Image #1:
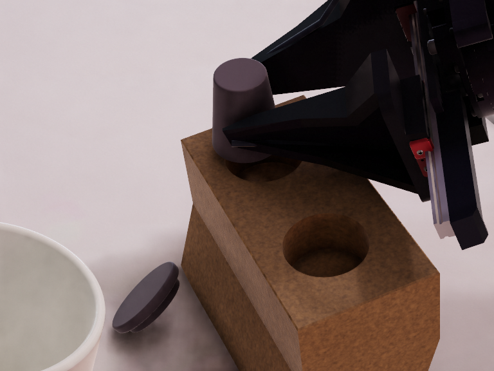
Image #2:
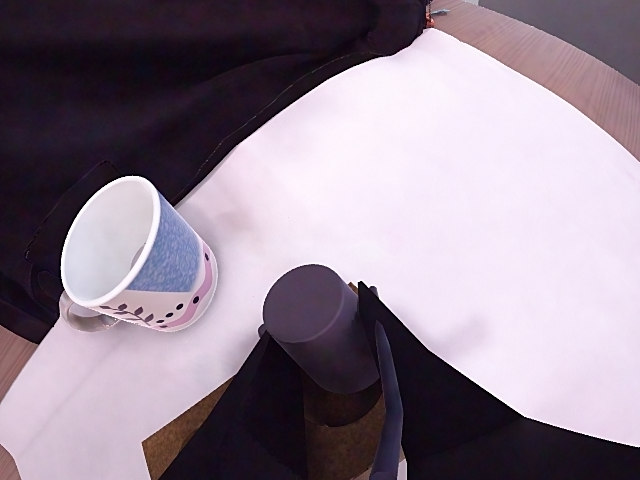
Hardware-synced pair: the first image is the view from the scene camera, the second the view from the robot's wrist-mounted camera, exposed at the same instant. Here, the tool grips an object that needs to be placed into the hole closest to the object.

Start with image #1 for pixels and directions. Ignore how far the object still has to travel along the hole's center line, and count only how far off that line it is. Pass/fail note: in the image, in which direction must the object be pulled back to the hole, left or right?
Right
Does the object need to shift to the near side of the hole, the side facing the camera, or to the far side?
near
